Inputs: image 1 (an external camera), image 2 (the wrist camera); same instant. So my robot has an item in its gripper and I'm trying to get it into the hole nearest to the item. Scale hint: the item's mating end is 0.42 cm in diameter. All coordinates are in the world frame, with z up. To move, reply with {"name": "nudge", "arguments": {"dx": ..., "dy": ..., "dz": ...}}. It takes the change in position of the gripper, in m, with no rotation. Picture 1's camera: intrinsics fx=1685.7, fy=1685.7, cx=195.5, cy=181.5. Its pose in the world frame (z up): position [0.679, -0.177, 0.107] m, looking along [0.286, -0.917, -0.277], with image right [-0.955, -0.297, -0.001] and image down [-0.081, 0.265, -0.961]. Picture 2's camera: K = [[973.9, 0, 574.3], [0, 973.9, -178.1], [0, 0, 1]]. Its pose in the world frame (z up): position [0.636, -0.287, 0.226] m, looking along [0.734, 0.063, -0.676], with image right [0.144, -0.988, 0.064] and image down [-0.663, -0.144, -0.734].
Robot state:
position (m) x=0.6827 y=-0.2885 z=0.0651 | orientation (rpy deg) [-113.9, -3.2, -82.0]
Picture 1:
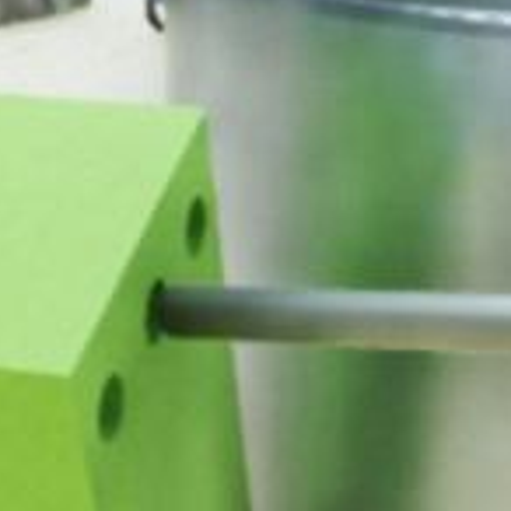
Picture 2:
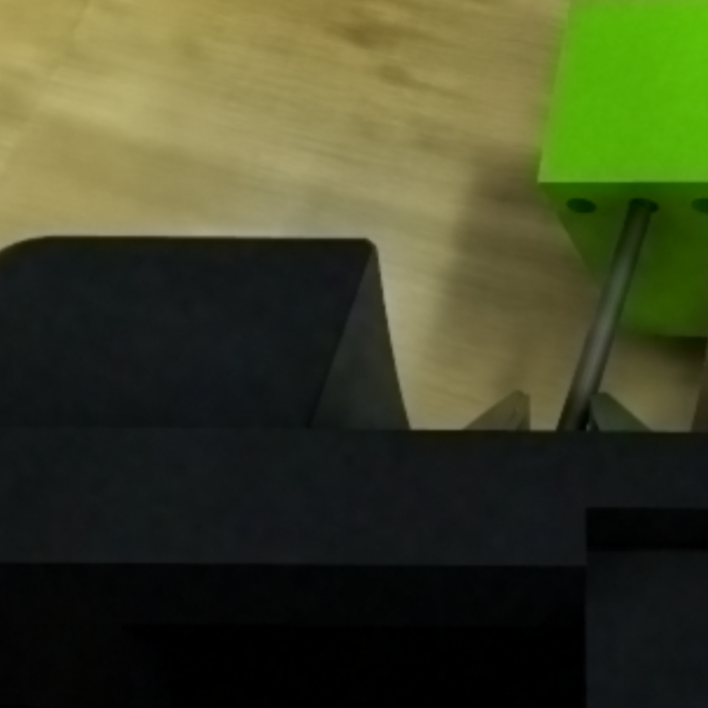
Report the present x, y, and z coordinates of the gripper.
x=0.6827 y=-0.2885 z=0.0651
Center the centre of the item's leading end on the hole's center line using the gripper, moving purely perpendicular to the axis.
{"name": "nudge", "arguments": {"dx": 0.0000, "dy": -0.0003, "dz": -0.0003}}
